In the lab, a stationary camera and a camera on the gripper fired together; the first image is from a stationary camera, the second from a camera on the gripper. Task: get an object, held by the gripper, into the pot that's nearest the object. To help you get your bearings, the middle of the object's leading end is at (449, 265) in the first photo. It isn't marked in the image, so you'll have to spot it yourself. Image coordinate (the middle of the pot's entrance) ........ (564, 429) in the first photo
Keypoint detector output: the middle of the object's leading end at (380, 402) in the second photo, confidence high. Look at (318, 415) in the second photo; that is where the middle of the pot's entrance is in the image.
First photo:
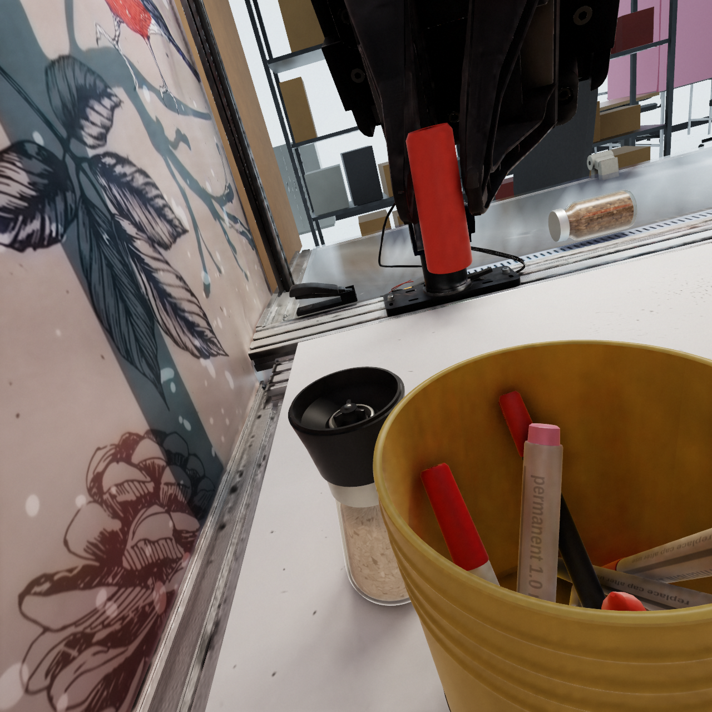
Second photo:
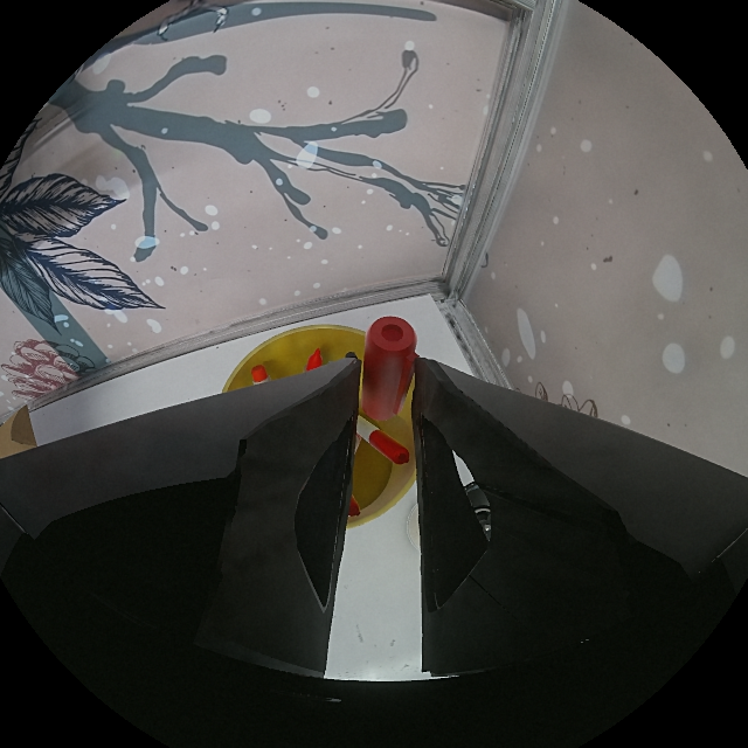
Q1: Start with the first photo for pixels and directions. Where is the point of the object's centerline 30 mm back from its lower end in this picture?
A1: (432, 160)
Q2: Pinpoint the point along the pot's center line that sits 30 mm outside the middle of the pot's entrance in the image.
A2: (559, 341)
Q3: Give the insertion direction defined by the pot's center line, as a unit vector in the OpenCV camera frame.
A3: [0.24, 0.87, 0.42]
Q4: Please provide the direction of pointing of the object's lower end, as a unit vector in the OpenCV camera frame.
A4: [0.25, 0.85, 0.46]
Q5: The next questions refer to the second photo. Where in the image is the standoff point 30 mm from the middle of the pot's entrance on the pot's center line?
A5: (310, 392)
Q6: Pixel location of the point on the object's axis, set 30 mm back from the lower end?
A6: (389, 352)
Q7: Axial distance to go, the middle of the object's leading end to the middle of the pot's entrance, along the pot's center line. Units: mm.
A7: 52.0 mm
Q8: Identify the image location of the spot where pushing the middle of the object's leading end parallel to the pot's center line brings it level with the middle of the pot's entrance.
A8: (372, 441)
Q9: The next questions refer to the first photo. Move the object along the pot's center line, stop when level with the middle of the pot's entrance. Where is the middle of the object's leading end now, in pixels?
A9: (473, 408)
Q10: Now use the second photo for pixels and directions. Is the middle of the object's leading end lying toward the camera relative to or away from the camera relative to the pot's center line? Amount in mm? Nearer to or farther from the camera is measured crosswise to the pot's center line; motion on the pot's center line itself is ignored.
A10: toward, 16.8 mm
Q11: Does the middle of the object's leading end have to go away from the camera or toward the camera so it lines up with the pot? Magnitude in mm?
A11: away, 16.8 mm
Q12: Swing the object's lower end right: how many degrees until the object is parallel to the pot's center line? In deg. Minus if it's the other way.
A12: 0
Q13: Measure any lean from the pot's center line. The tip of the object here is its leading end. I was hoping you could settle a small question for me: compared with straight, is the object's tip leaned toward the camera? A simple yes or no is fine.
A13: Yes
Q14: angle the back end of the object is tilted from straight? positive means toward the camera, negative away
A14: -3°
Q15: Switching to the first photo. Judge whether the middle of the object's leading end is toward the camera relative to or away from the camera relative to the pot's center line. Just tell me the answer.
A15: away
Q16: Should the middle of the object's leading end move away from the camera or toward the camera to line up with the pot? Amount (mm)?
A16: toward, 14.7 mm
